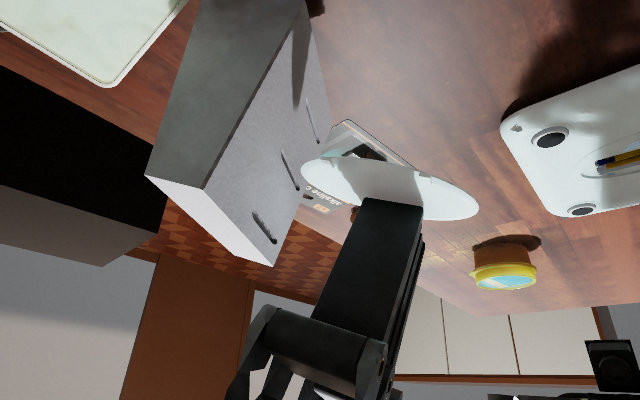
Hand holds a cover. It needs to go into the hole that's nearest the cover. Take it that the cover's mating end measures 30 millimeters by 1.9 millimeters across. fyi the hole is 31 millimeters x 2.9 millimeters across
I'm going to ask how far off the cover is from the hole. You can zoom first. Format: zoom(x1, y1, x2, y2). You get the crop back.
zoom(190, 20, 520, 350)
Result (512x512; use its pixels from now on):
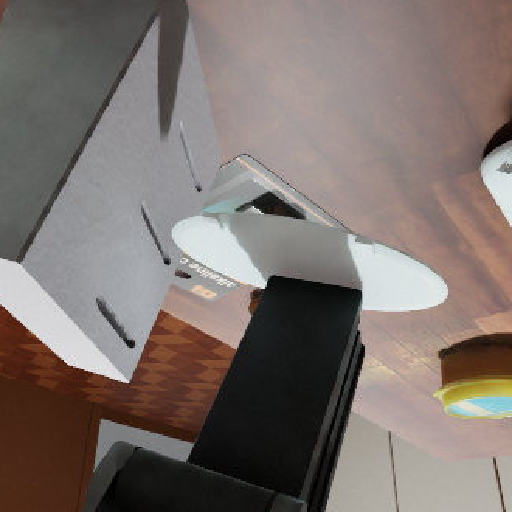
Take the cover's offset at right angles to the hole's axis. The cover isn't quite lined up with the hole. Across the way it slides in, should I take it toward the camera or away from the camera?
away
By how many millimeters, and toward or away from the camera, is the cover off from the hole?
2.1 mm toward the camera.
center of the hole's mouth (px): (156, 237)
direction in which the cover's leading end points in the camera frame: [-0.89, -0.20, 0.41]
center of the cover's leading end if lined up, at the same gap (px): (176, 241)
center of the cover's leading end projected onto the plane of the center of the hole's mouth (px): (153, 235)
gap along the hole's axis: 6.2 mm
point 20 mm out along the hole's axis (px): (224, 251)
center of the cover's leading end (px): (174, 239)
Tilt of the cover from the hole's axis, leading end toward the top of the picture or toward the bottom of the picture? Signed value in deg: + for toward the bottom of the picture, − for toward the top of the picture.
1.0
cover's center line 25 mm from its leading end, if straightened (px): (263, 258)
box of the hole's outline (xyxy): [141, 202, 169, 265]
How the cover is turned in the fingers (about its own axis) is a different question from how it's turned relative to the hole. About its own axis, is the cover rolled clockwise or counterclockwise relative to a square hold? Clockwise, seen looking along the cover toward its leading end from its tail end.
counterclockwise
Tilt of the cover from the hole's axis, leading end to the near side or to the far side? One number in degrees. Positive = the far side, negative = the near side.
6.1
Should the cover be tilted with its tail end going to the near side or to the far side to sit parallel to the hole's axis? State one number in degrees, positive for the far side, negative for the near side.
6.1
